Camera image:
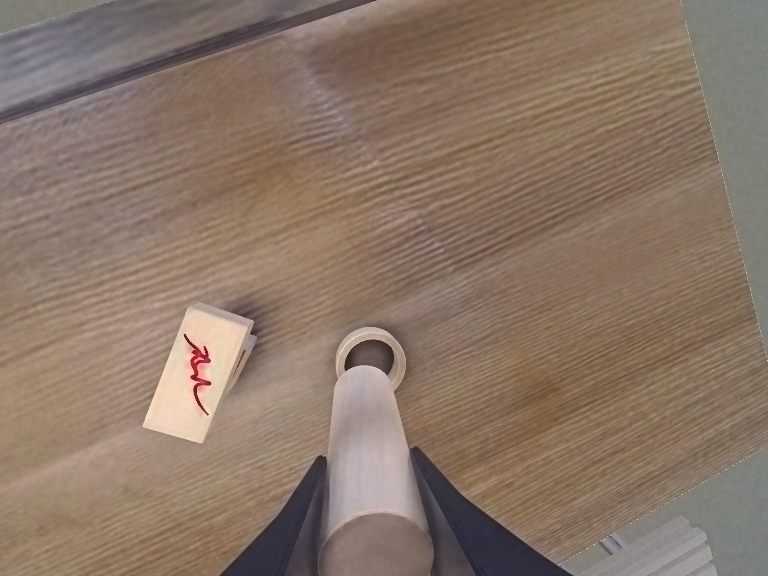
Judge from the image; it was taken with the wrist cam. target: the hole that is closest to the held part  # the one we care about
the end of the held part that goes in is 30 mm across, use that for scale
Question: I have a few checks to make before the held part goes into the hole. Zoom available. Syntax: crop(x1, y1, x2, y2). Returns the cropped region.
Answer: crop(120, 226, 470, 576)
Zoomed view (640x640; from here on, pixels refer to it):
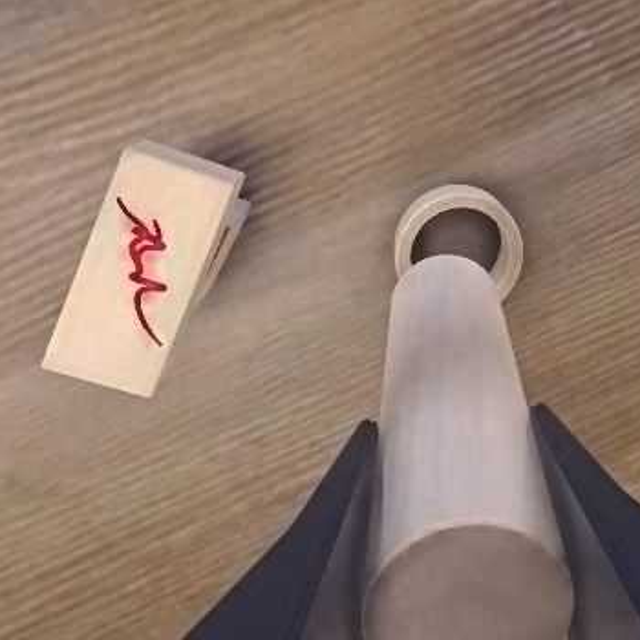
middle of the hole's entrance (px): (460, 257)
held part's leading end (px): (445, 305)
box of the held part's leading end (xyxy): [391, 254, 498, 354]
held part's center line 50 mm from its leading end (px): (453, 423)
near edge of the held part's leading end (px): (428, 257)
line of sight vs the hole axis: 20°
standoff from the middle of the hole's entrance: 30.2 mm

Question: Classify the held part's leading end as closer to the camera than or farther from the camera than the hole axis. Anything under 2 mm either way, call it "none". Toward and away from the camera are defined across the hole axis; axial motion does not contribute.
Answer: none

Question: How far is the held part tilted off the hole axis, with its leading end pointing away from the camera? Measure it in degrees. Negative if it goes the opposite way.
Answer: -4

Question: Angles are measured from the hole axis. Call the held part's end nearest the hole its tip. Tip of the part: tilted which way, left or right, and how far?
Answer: 5° to the right

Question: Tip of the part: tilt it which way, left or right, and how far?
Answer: 5° to the left

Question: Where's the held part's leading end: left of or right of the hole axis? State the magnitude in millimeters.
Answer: left, 8.8 mm
